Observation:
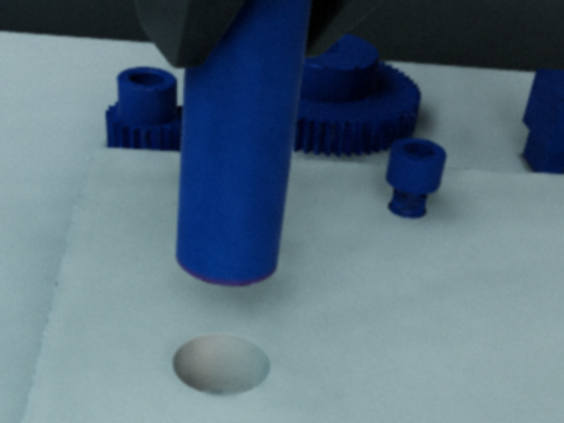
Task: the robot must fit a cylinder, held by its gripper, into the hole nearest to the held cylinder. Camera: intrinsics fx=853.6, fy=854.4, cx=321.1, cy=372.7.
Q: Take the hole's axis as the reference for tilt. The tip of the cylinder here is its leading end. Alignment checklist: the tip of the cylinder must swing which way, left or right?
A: right
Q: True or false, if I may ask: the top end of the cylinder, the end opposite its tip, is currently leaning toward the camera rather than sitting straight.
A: False
